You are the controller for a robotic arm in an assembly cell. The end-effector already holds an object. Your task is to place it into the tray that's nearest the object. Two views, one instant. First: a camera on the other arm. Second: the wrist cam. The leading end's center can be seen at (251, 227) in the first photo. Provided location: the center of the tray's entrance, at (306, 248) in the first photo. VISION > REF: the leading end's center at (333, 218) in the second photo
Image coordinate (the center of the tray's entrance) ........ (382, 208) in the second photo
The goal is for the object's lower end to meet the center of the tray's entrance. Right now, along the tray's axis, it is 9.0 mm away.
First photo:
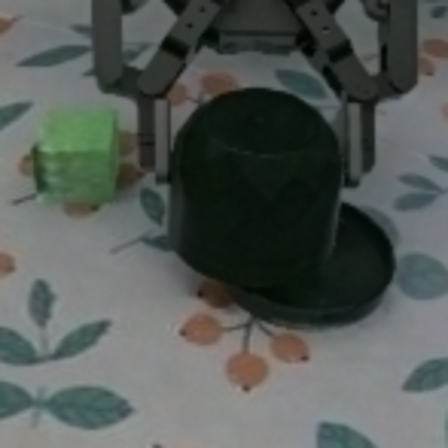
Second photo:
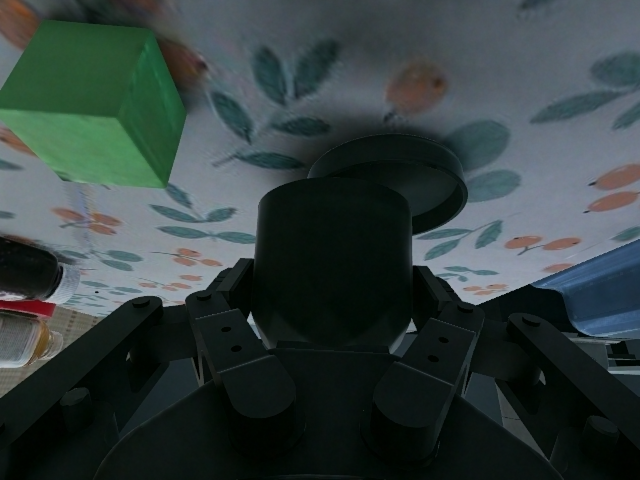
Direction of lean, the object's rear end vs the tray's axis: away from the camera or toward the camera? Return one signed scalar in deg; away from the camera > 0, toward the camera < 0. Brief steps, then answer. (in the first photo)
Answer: If it were straight, the object would be seen about 46° from end-on
It's seen about 44° from end-on
Its rear end leans 46 - 44 = 2° toward the camera, so its leading end points away from the camera
So: -2
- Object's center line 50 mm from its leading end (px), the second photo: (330, 317)
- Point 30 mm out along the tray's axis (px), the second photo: (384, 261)
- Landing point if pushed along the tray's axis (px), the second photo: (334, 202)
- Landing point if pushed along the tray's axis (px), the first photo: (249, 240)
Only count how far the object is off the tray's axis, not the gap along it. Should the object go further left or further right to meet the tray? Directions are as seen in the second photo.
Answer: right
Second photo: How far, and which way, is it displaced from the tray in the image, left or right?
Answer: 25.2 mm left
